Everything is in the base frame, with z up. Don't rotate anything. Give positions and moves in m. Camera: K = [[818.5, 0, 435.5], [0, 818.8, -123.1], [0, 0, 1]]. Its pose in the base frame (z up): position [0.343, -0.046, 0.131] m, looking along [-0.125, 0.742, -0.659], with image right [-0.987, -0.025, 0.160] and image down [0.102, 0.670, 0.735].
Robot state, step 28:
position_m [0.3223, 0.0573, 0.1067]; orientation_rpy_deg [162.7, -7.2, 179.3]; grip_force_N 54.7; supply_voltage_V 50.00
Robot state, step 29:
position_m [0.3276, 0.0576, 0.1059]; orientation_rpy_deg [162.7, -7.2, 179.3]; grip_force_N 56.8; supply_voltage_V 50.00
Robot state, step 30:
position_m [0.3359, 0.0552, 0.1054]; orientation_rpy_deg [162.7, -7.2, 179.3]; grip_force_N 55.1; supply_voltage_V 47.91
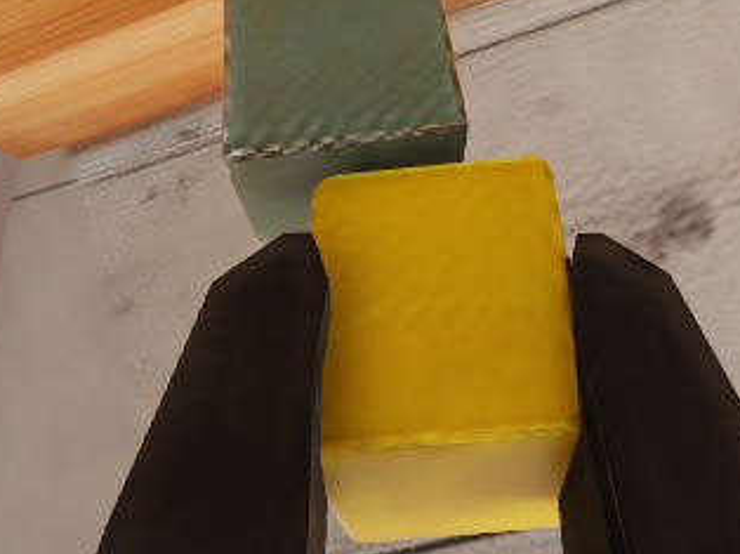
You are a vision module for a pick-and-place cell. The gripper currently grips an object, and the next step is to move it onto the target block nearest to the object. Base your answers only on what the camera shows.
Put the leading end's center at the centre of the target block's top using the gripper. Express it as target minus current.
[0.0111, -0.0013, -0.0059]

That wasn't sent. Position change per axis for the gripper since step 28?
[0.0136, -0.0021, -0.0013]

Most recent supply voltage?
47.91 V
